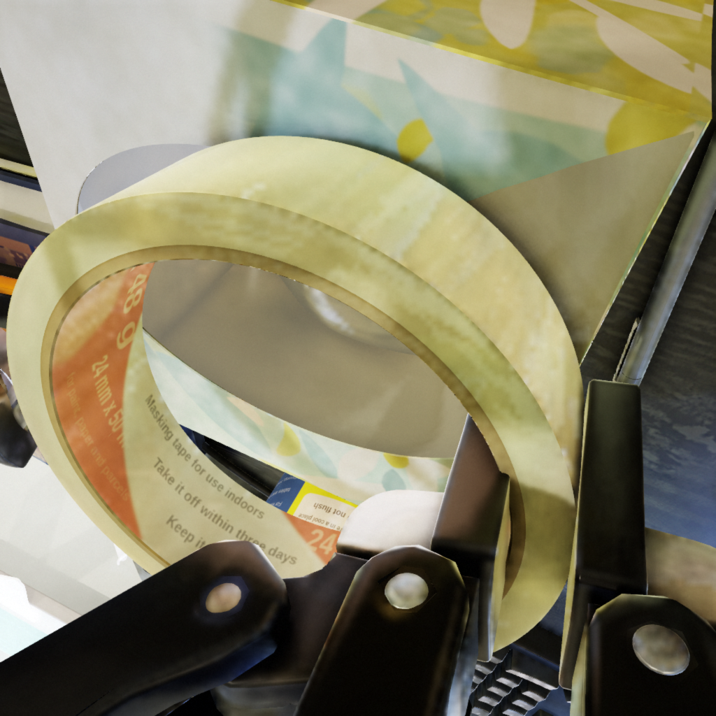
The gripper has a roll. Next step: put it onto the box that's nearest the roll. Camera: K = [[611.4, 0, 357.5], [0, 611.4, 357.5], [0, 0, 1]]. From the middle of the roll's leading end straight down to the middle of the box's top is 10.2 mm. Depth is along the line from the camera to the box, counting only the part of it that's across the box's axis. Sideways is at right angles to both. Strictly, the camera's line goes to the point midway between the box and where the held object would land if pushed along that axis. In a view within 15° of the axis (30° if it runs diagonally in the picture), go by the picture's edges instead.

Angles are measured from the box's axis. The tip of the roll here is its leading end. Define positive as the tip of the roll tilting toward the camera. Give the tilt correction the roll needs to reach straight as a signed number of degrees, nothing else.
10
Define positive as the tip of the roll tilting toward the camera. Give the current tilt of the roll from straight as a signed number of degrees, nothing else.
-10
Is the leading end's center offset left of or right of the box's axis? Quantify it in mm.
right, 15.6 mm
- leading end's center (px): (319, 392)
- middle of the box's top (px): (275, 315)
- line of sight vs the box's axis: 51°
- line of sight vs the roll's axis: 45°
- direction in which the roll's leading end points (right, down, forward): [0.34, -0.55, 0.77]
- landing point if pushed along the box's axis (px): (342, 357)
